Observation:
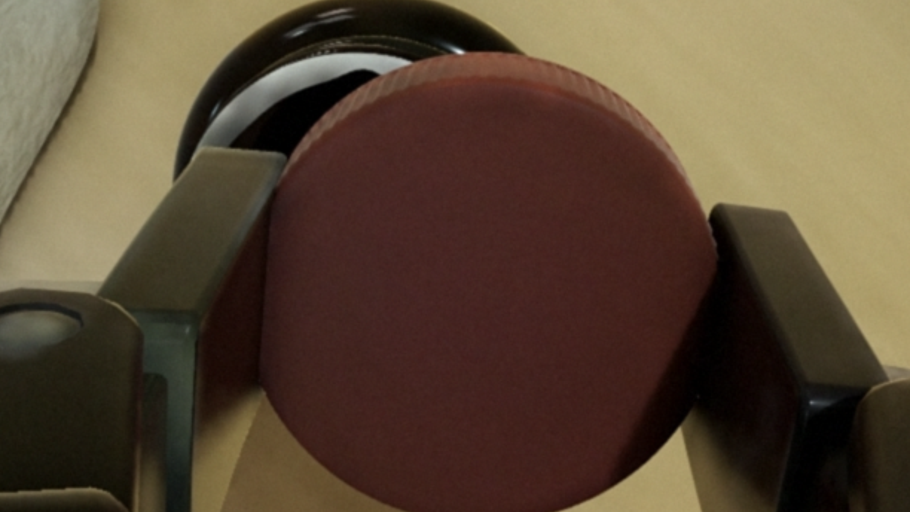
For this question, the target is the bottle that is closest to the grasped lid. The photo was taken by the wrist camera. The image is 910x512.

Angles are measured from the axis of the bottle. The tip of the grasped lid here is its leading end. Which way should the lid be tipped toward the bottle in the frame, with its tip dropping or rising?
dropping
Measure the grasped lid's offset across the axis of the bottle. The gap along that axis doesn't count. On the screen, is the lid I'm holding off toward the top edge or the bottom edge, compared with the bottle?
bottom
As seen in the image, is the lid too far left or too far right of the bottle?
Too far right
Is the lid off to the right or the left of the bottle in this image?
The right
